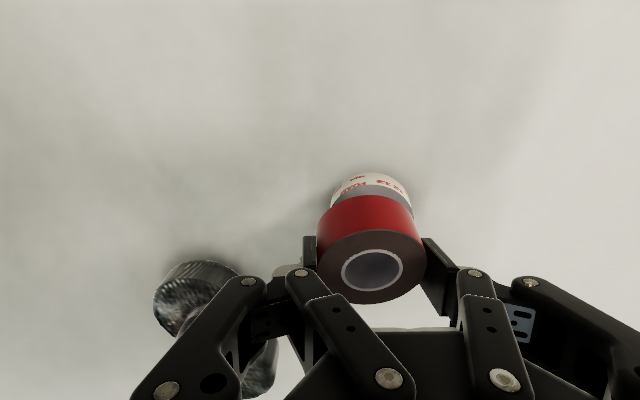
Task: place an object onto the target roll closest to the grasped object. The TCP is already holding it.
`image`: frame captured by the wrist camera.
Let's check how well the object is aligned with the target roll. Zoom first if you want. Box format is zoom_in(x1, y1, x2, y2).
zoom_in(250, 150, 430, 330)
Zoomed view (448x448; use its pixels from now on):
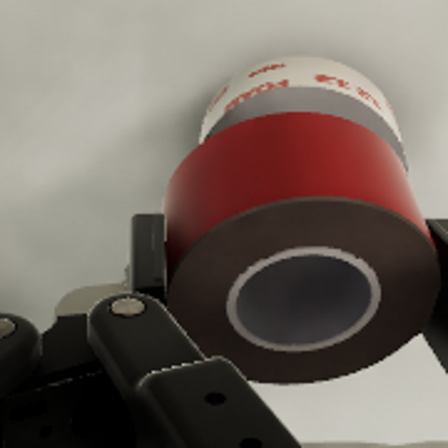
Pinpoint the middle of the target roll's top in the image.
(299, 181)
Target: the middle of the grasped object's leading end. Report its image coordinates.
(285, 210)
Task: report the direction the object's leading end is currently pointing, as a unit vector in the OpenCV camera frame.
[-0.04, -0.60, 0.80]
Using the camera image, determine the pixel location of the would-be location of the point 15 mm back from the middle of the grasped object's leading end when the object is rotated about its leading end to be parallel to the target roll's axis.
(286, 252)
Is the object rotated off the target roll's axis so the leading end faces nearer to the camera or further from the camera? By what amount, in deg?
10° nearer
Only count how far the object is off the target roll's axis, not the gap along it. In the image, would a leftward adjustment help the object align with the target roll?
No
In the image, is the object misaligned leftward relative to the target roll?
Yes
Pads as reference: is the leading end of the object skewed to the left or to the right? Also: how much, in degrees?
1° left
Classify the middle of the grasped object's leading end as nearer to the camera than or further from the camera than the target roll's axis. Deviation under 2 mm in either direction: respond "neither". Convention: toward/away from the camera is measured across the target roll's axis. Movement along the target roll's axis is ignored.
further
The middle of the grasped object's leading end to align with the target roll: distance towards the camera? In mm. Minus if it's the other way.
3.5
